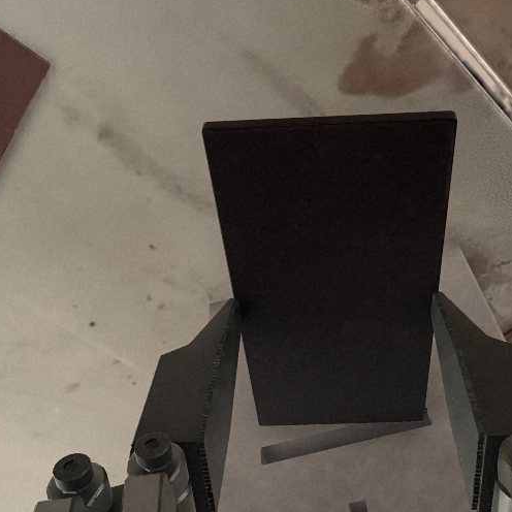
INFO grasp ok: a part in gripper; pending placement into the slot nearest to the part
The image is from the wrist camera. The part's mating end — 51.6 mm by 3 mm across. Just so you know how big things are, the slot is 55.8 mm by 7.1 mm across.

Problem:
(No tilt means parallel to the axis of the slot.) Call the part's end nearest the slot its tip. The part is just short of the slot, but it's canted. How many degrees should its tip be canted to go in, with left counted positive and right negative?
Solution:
-9°
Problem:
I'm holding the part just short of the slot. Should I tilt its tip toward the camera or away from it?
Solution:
Toward the camera.
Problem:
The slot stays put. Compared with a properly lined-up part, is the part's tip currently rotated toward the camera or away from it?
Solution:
The tip is rotated 9° away from the camera.
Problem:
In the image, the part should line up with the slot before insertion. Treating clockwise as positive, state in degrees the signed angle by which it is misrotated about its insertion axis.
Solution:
+7°
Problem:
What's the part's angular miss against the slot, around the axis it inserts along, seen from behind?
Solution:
7 degrees clockwise
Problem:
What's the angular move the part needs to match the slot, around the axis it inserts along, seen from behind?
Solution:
7 degrees counterclockwise
